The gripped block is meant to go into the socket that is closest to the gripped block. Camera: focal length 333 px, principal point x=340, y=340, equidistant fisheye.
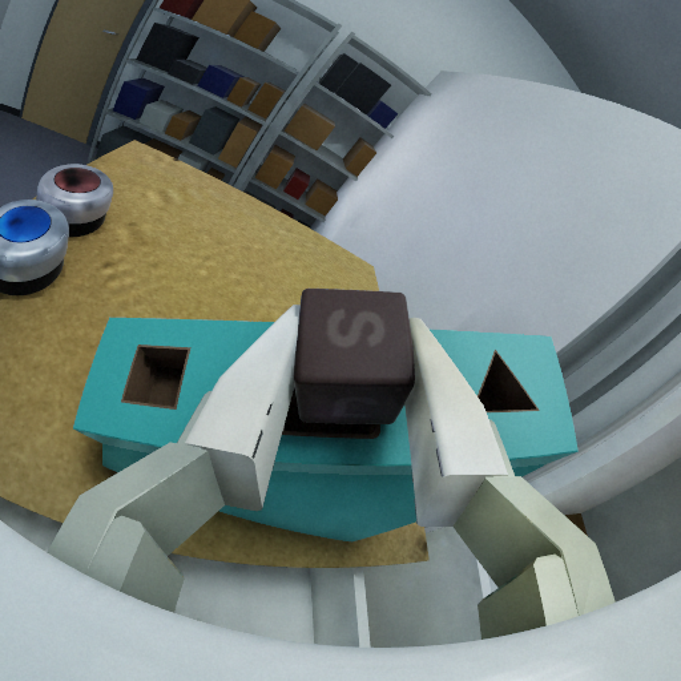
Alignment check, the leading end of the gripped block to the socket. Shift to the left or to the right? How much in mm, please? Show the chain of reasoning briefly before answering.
Leading end at x=347, y=382, socket at x=327, y=386
Gap along the axis ≈ 1.6 mm
Pushed straight in, it lands at x=347, y=384
Its miss has a component of 19.3 px to the right
Scale that way ≈ 2.83 px/mm
Offset = 19.3 / 2.83 = 6.8 mm
Final answer: 6.8 mm left
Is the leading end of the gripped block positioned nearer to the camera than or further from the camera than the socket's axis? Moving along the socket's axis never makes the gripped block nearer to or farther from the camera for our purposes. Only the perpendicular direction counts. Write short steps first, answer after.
Leading end at x=347, y=382, socket at x=327, y=386
Gap along the axis ≈ 1.6 mm
Pushed straight in, it lands at x=347, y=384
Its miss has a component of 3.7 px further from the camera
Scale that way ≈ 2.6 px/mm
Offset = 3.7 / 2.6 = 1.4 mm
Final answer: further
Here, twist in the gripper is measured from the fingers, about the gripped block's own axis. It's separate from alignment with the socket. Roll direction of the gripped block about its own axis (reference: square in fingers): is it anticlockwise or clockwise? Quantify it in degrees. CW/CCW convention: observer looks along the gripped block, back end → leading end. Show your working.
Across its leading end, its midline runs from x=302, y=381 to x=391, y=383
Square in the fingers, that would run from x=303, y=377 to x=391, y=387
So it's rolled about 5° anticlockwise
Final answer: 5 degrees anticlockwise
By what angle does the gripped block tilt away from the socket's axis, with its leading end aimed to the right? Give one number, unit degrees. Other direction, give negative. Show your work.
Leading end at x=347, y=382
30 mm back along its center line: x=355, y=333
If it were straight, that would be at x=353, y=339
The difference has a component of 1.2 px to the right
At about 3.67 px/mm, that's 1.2 / 3.67 = 0.3 mm
Its back end leans asin(0.3 / 30) = 1° that way, so its leading end points to the left
Final answer: -1
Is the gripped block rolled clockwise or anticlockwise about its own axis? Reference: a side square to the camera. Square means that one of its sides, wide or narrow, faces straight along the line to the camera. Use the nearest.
anticlockwise
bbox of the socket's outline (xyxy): [275, 343, 375, 434]
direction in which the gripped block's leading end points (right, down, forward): [-0.05, 0.56, 0.83]
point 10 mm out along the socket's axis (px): x=327, y=375
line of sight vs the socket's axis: 22 degrees
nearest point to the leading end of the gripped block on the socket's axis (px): x=327, y=385
